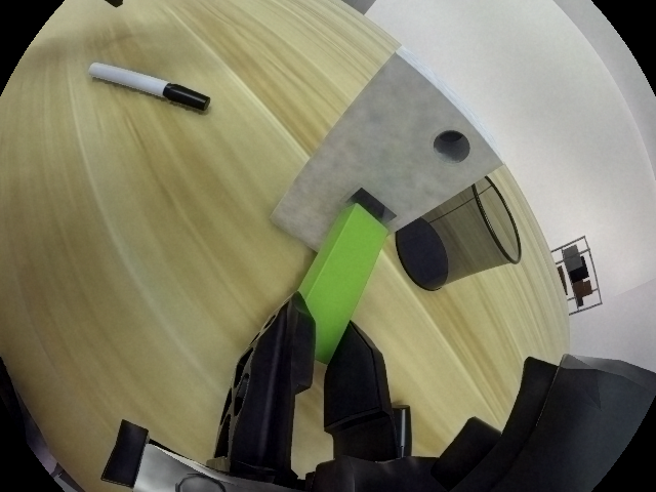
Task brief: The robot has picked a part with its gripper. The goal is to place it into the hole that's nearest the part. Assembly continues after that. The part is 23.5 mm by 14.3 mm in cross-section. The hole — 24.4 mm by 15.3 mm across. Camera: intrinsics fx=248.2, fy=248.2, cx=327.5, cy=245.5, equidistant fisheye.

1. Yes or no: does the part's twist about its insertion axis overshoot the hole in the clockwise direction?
Yes

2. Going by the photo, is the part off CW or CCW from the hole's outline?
It's off 6° CW.

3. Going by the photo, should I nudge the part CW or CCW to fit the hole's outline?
Nudge it 6° CCW.

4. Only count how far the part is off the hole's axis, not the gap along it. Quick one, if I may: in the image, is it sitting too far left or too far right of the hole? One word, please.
left

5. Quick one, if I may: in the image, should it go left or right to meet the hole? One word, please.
right

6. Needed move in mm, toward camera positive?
5 mm

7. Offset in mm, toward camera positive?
-5 mm

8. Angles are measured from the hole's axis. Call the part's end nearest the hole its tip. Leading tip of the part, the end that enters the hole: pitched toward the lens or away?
Toward the lens

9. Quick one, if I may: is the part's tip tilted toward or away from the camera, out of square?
Toward

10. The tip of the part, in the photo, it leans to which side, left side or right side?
right
